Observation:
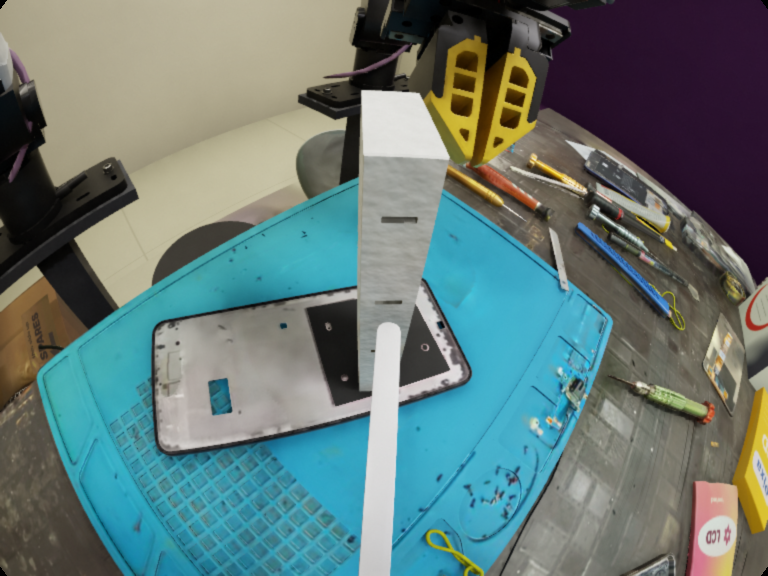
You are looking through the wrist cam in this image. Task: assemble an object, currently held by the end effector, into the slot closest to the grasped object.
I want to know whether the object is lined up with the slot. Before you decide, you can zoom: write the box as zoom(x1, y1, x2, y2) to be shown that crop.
zoom(300, 250, 470, 420)
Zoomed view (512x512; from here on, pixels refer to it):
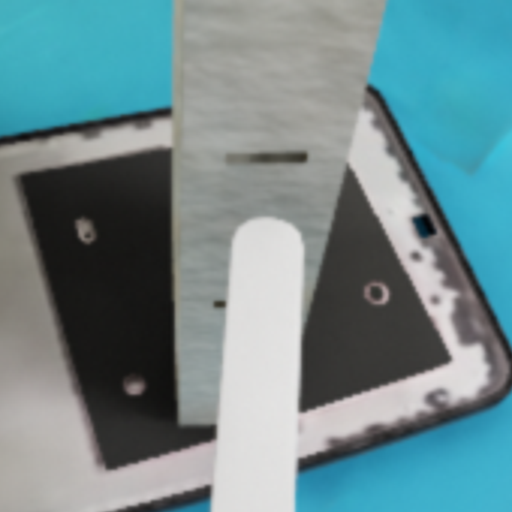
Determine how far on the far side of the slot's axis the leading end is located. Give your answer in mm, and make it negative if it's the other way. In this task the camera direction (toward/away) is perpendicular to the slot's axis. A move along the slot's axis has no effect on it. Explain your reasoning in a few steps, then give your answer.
Leading end at (268, 219), slot at (266, 158)
Gap along the axis ≈ 4.5 mm
Pushed straight in, it lands at (265, 180)
Its miss has a component of 22.0 px away from the camera
Scale that way ≈ 5.84 px/mm
Offset = 22.0 / 5.84 = 3.8 mm
So: 3.8
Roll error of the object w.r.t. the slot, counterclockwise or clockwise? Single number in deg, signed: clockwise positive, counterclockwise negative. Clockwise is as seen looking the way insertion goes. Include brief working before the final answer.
Across its leading end, its midline runs from (237, 216) to (299, 222)
Matched to the slot, that would run from (237, 216) to (300, 221)
So it's rolled about 1° clockwise
So: 1
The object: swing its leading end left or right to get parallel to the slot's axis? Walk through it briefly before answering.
Leading end at (268, 219)
20 mm back along its center line: (257, 420)
If it were straight, that would be at (285, 417)
The difference has a component of 28.2 px left
At about 11.72 px/mm, that's 28.2 / 11.72 = 2.4 mm
Its back end leans asin(2.4 / 20) = 7° that way, so its leading end points right
So: Left
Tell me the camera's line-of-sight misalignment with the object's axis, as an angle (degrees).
60°
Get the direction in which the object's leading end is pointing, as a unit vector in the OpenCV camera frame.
[0.05, -0.81, 0.58]
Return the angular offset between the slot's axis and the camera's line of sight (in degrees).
55°
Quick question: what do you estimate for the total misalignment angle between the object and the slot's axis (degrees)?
7°
